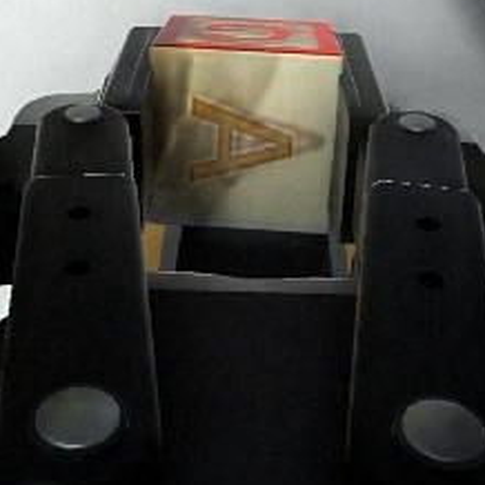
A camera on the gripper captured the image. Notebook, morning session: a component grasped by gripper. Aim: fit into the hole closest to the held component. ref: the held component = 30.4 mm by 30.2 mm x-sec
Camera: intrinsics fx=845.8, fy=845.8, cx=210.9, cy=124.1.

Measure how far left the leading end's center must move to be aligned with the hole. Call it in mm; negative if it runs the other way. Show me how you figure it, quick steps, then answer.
Leading end at (239, 197), hole at (253, 275)
Gap along the axis ≈ 20.7 mm
Pushed straight in, it lands at (232, 282)
Its miss has a component of 20.6 px left
Scale that way ≈ 5.1 px/mm
Offset = 20.6 / 5.1 = 4.0 mm
So: -4.0
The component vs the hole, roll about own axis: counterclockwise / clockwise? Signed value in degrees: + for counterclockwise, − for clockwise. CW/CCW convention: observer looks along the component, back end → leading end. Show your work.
Across its leading end, its midline runs from (156, 191) to (322, 202)
Matched to the hole, that would run from (156, 192) to (322, 201)
So it's rolled about 1° clockwise
So: -1
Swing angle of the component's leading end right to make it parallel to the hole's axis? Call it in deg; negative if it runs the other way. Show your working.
Leading end at (239, 197)
30 mm back along its center line: (248, 34)
If it were straight, that would be at (250, 50)
The difference has a component of 3.9 px left
At about 5.96 px/mm, that's 3.9 / 5.96 = 0.7 mm
Its back end leans asin(0.7 / 30) = 1° that way, so its leading end points right
So: -1
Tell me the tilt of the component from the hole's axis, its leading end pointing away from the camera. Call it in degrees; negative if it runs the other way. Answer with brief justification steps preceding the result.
If it were straight, the component would be seen about 53° from end-on
It's seen about 69° from end-on
Its back end leans 69 - 53 = 16° farther from the camera, so its leading end points closer to the camera
So: -16
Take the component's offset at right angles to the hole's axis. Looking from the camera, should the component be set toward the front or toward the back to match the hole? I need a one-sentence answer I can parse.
It should be set toward the back.
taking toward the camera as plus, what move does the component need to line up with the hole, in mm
-2.3 mm
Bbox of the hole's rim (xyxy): [167, 221, 338, 339]
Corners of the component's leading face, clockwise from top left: (165, 164), (318, 174), (328, 236), (144, 224)
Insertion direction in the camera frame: [-0.04, 0.85, 0.53]
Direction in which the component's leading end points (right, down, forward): [-0.04, 0.96, 0.29]
